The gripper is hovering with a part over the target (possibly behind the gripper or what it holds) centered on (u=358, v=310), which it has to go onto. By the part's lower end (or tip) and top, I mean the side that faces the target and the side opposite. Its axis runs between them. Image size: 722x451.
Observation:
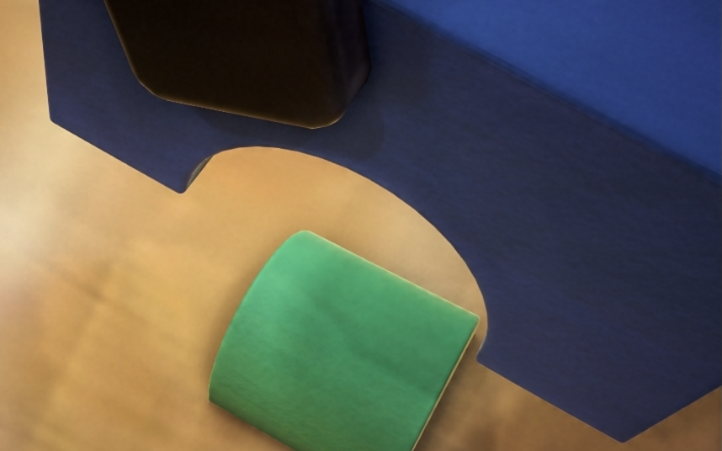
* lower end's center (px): [389, 172]
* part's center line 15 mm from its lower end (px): [428, 91]
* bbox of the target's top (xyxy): [249, 241, 461, 388]
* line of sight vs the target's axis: 31°
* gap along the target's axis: 37.6 mm
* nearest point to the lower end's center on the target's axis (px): [391, 161]
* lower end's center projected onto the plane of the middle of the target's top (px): [356, 320]
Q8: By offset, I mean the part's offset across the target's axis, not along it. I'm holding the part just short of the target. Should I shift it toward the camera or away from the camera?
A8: I should shift it away from the camera.
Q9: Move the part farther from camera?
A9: Yes
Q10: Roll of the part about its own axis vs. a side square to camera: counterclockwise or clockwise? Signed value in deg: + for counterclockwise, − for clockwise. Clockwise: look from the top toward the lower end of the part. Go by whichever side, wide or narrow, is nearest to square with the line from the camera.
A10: -4
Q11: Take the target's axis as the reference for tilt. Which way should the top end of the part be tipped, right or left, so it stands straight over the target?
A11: It should be tipped left.
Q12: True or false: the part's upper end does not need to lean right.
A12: true
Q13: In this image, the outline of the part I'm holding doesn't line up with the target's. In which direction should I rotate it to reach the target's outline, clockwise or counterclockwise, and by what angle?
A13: Clockwise, 2°.
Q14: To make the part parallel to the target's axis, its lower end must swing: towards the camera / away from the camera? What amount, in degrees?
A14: 1° towards
